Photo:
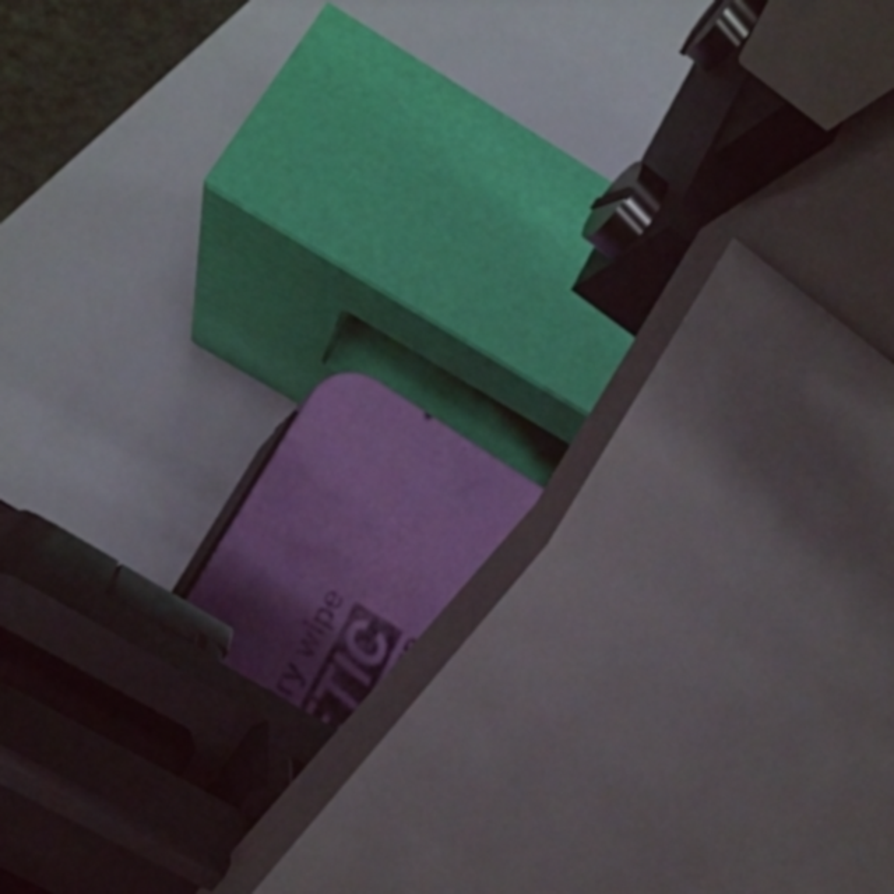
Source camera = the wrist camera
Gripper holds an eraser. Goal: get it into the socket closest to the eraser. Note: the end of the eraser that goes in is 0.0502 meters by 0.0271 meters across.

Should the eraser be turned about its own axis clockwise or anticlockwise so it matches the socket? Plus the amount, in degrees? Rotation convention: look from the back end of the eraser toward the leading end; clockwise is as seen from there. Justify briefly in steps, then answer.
Across its leading end, its midline runs from [338, 384] to [536, 513]
Matched to the socket, that would run from [334, 388] to [542, 510]
So it's rolled about 7° clockwise
=> 7° anticlockwise
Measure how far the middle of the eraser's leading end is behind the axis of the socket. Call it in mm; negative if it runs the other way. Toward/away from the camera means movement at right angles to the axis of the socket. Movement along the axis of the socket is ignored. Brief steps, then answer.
Leading end at [439, 450], socket at [451, 409]
Gap along the axis ≈ 16.0 mm
Pushed straight in, it lands at [482, 372]
Its miss has a component of 47.0 px toward the viewer
Scale that way ≈ 2.05 px/mm
Offset = 47.0 / 2.05 = 22.9 mm
=> -22.9
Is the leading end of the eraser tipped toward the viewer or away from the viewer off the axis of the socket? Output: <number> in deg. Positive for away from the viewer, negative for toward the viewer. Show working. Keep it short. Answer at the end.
Leading end at [439, 450]
30 mm back along its center line: [355, 608]
If it were straight, that would be at [353, 609]
The difference has a component of 1.8 px toward the viewer
At about 0.98 px/mm, that's 1.8 / 0.98 = 1.8 mm
Its back end leans asin(1.8 / 30) = 3° that way, so its leading end points away from the viewer
=> 3
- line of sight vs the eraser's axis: 68°
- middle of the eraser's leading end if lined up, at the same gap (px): [413, 480]
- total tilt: 3°
